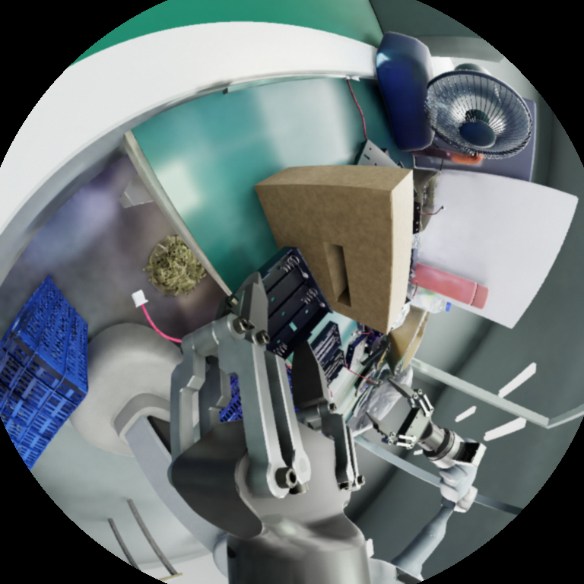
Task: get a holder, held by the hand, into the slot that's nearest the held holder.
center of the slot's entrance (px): [338, 277]
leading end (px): [311, 280]
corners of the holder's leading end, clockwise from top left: [284, 245], [298, 246], [334, 312], [321, 306]
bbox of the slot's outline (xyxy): [322, 241, 351, 307]
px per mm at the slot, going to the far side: 0.7
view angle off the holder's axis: 67°
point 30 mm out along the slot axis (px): [315, 304]
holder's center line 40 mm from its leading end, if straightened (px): [274, 320]
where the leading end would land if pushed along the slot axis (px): [326, 265]
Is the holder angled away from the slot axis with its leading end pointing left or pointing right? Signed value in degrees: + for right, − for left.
1
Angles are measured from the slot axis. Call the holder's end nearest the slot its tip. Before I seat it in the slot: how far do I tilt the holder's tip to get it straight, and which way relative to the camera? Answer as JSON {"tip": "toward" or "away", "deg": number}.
{"tip": "away", "deg": 6}
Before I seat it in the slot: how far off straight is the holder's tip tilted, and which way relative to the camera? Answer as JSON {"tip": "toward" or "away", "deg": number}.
{"tip": "toward", "deg": 6}
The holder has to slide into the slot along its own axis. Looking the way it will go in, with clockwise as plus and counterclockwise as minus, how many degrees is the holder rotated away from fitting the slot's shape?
-13°
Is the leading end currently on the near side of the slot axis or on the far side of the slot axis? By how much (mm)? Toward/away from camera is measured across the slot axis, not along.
near side, 1 mm
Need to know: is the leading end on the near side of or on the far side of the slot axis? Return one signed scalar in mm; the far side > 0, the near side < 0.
-1
